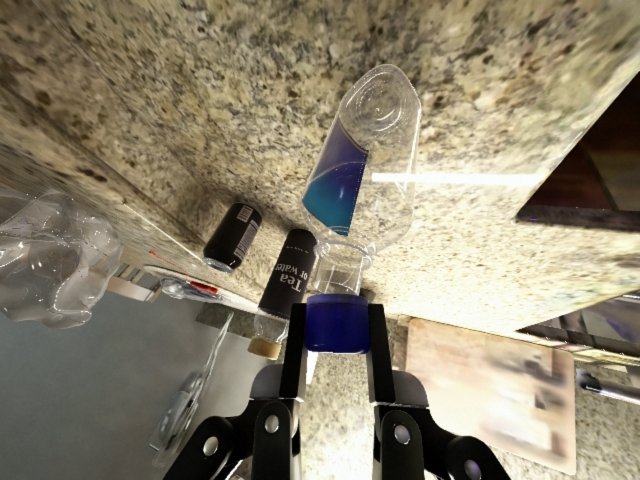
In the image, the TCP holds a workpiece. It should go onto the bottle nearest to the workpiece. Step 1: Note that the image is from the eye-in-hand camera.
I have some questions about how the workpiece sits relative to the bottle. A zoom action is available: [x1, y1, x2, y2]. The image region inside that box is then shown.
[280, 240, 410, 370]
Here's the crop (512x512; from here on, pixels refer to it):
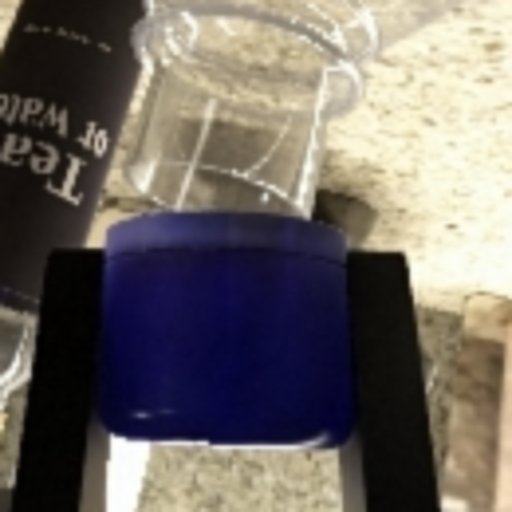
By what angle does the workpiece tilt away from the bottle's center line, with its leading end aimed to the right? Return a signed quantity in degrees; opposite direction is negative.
-13
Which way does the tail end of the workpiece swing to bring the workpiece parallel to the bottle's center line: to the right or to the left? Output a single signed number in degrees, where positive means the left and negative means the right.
13
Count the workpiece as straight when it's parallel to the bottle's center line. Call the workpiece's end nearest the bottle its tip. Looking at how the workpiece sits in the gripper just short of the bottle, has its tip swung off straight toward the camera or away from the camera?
Its tip has swung 3° toward the camera.
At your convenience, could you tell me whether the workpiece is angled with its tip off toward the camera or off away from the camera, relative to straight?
Toward
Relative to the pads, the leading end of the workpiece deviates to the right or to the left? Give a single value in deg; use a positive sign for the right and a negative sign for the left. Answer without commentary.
0
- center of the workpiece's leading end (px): [225, 236]
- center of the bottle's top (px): [214, 197]
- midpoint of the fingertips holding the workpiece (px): [226, 277]
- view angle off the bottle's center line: 73°
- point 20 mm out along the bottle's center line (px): [174, 356]
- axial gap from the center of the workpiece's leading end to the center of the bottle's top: 4.6 mm
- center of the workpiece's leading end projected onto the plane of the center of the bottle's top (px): [233, 202]
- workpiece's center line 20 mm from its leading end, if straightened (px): [186, 404]
